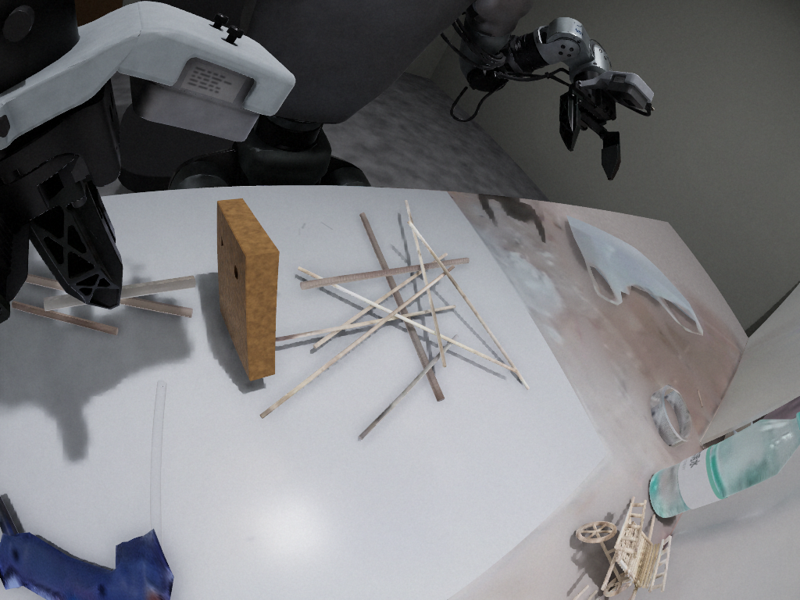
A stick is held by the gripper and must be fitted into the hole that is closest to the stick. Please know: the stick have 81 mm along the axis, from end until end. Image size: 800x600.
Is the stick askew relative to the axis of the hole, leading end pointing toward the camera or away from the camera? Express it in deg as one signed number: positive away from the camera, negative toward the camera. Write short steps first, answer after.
If it were straight, the stick would be seen about 85° from end-on
It's seen about 72° from end-on
Its rear end leans 85 - 72 = 13° toward the camera, so its leading end points away from the camera
=> 13
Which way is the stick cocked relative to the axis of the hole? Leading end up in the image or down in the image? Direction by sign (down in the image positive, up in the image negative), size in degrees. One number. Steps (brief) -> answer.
Leading end at (193, 282)
50 mm back along its center line: (102, 294)
If it were straight, that would be at (104, 299)
The difference has a component of 4.6 px up in the image
At about 2.06 px/mm, that's 4.6 / 2.06 = 2.2 mm
Its rear end leans asin(2.2 / 50) = 3° that way, so its leading end points down in the image
=> 3
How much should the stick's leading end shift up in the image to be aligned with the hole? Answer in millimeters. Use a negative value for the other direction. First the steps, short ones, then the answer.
Leading end at (193, 282), hole at (236, 272)
Gap along the axis ≈ 23.9 mm
Pushed straight in, it lands at (235, 274)
Its miss has a component of 2.1 px down in the image
Scale that way ≈ 1.85 px/mm
Offset = 2.1 / 1.85 = 1.1 mm
=> 1.1
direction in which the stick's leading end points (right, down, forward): [0.65, -0.14, 0.75]
